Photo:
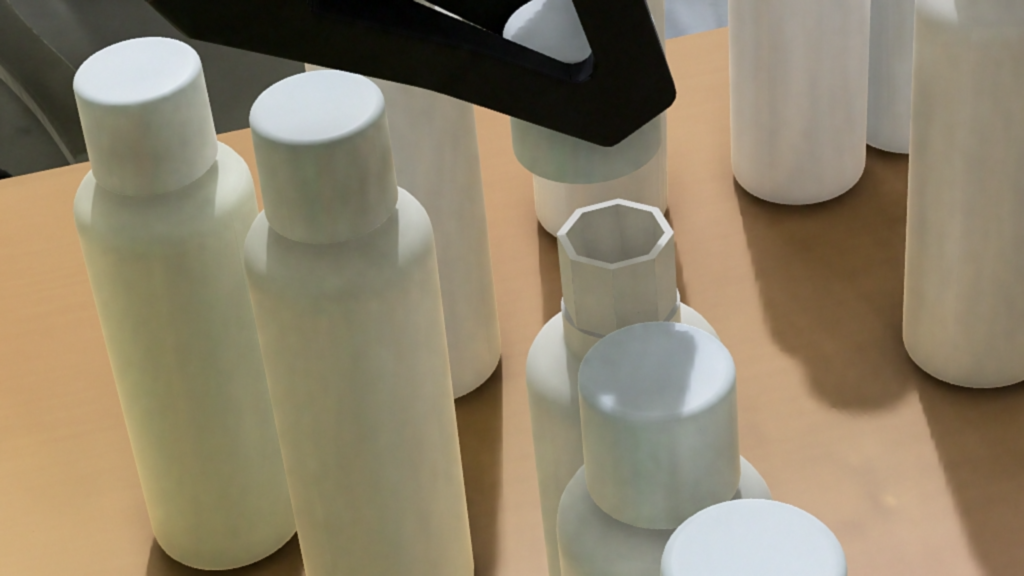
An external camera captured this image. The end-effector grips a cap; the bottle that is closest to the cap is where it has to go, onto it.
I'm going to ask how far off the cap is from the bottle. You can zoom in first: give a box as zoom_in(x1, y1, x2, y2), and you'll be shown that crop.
zoom_in(420, 30, 760, 370)
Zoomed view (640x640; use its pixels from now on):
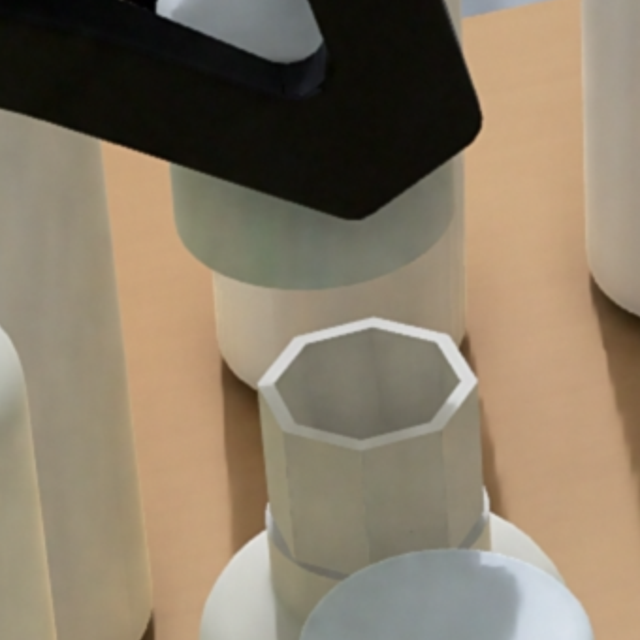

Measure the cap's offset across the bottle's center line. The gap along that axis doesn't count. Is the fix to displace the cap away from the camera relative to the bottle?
No

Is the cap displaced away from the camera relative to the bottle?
Yes

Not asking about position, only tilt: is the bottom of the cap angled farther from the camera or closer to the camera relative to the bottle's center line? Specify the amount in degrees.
0 degrees

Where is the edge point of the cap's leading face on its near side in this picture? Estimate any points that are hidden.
(321, 292)

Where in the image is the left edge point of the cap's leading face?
(174, 222)

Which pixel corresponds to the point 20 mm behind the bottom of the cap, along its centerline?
(300, 18)

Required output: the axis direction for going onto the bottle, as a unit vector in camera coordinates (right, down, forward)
[0.09, 0.78, 0.62]

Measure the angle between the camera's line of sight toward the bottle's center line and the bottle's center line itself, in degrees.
53 degrees

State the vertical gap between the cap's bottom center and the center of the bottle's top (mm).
17 mm

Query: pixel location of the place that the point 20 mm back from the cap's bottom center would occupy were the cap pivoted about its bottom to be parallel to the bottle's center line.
(299, 18)

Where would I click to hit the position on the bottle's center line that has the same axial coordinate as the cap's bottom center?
(355, 228)

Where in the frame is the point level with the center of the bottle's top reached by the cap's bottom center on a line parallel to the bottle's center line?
(328, 365)
